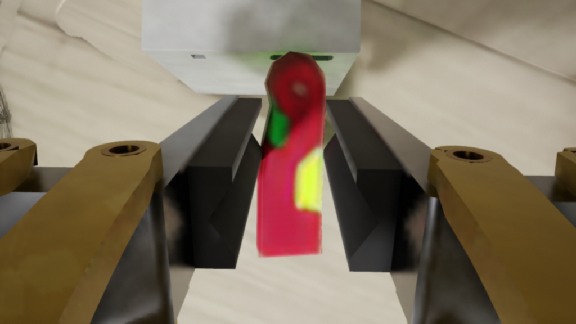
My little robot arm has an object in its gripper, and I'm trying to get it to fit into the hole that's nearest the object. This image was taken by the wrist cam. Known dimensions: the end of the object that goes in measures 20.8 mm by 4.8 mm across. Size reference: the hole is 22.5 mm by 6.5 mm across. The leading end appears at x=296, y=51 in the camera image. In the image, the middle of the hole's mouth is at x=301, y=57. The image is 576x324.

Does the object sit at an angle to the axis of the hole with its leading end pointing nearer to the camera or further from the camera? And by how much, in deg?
13° nearer

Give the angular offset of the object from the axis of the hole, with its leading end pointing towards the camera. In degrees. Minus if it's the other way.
13

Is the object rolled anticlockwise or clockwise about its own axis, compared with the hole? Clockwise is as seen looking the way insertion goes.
clockwise

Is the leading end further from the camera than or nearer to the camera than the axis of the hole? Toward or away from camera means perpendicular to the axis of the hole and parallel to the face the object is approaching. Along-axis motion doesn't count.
nearer

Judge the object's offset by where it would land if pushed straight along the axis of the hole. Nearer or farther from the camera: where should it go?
farther

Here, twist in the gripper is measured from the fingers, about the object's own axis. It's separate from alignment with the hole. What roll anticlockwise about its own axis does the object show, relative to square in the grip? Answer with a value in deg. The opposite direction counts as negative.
-13

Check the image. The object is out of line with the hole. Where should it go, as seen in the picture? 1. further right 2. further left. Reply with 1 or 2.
1

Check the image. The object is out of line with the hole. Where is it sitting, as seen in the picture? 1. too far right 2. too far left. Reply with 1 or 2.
2

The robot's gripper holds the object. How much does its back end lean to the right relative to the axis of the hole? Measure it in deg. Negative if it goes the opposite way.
-1
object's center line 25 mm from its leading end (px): x=294, y=128
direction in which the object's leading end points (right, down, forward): [0.03, -0.98, -0.21]
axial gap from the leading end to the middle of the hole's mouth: 0.8 mm
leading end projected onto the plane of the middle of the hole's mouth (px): x=296, y=49
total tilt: 13°
